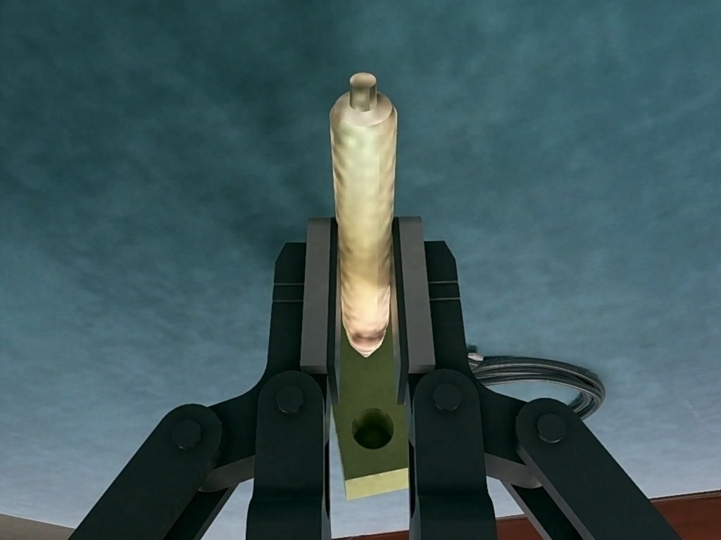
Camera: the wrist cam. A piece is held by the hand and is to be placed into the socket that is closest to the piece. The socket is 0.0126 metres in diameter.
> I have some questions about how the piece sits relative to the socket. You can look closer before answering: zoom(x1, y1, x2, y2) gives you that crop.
zoom(280, 270, 500, 490)
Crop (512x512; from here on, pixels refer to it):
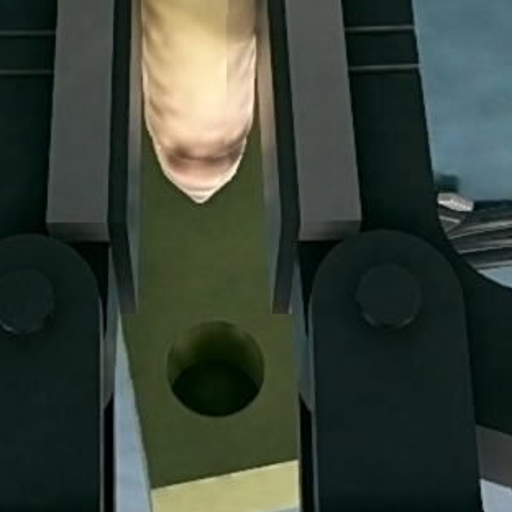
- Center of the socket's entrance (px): [215, 368]
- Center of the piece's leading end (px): [200, 197]
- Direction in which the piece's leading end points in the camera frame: [0.01, 0.60, 0.80]
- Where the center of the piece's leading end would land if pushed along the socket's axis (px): [199, 240]

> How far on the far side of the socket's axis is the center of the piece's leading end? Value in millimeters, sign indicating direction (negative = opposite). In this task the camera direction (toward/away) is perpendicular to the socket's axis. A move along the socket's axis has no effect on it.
+18

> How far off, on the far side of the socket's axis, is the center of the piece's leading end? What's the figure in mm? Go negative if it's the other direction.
+18

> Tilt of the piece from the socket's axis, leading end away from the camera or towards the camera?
Towards

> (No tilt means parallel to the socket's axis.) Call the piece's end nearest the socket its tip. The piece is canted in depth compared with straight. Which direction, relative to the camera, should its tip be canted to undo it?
Away from the camera

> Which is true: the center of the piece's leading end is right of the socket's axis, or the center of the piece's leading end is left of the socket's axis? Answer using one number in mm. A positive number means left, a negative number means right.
+2

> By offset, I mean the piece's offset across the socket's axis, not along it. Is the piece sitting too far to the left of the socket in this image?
Yes

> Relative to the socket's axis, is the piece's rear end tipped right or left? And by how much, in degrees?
Left, 1 deg
